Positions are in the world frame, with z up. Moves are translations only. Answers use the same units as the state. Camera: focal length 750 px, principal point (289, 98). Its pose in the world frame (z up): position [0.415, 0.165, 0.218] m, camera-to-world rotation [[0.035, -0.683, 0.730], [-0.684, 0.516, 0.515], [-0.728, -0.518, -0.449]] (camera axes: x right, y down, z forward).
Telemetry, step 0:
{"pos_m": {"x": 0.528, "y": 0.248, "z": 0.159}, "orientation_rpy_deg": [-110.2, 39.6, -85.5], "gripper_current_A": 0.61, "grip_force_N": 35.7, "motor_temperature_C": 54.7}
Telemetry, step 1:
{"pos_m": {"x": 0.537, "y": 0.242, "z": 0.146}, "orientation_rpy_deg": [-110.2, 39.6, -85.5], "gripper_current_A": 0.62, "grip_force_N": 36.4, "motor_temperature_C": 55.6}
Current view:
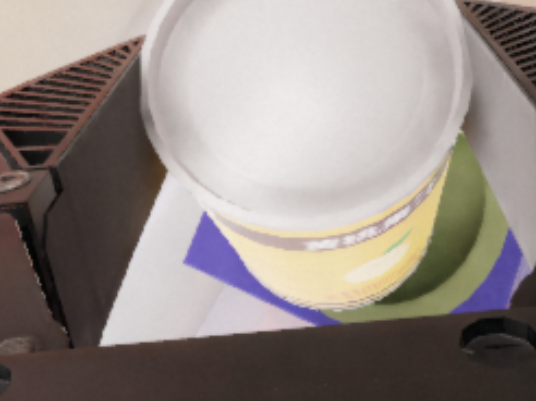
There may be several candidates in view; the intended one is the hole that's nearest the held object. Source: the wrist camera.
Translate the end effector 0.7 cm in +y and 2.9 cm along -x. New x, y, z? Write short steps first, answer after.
Now at {"x": 0.537, "y": 0.242, "z": 0.146}
Move by {"x": -0.029, "y": 0.007, "z": 0.000}
x: 0.537 - 0.029 = 0.508
y: 0.242 + 0.007 = 0.249
z: 0.146 + 0.000 = 0.146
=> {"x": 0.508, "y": 0.249, "z": 0.146}

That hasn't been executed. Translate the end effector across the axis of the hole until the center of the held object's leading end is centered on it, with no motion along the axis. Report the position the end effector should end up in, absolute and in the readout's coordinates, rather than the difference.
{"x": 0.540, "y": 0.232, "z": 0.144}

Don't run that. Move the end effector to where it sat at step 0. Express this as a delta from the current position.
{"x": -0.009, "y": 0.006, "z": 0.013}
